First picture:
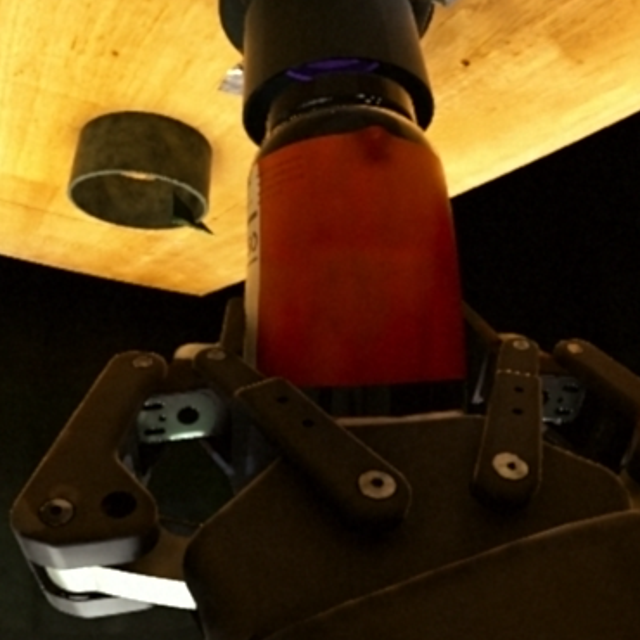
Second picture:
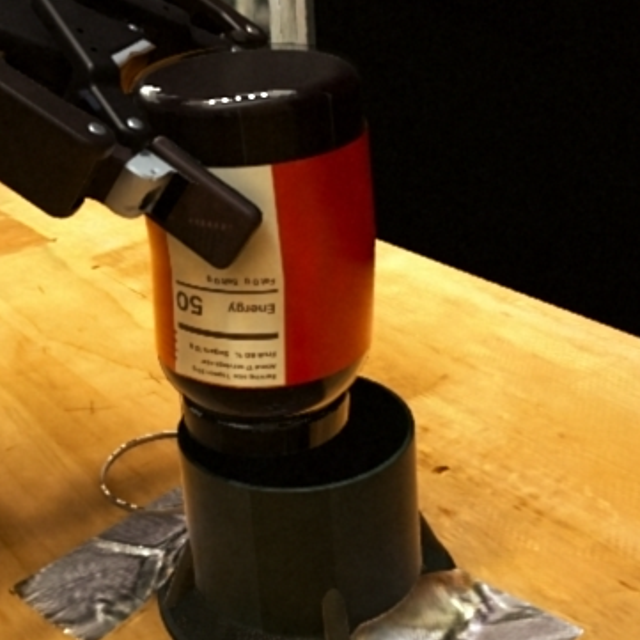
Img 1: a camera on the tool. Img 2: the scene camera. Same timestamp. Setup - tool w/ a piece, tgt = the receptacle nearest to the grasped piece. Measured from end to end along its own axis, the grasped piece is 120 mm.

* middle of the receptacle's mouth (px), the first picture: [339, 122]
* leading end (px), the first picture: [340, 116]
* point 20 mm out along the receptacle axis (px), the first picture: [342, 164]
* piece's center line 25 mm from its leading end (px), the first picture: [344, 173]
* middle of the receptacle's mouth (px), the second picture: [293, 423]
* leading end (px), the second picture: [264, 411]
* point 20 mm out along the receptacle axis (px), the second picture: [289, 370]
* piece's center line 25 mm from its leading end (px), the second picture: [259, 345]
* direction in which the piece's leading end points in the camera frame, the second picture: [0.10, 0.93, 0.35]
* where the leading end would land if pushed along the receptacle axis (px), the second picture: [265, 421]
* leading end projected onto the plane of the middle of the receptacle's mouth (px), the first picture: [339, 108]

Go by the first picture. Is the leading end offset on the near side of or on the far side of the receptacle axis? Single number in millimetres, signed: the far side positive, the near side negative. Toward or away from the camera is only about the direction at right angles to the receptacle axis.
-10

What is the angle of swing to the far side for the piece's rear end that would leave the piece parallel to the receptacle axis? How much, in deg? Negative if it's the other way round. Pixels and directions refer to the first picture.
-1

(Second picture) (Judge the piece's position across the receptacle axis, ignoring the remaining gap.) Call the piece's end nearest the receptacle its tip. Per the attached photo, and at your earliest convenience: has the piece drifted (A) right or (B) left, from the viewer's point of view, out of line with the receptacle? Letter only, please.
B

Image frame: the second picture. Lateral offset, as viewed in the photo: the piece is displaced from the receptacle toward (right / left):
Left
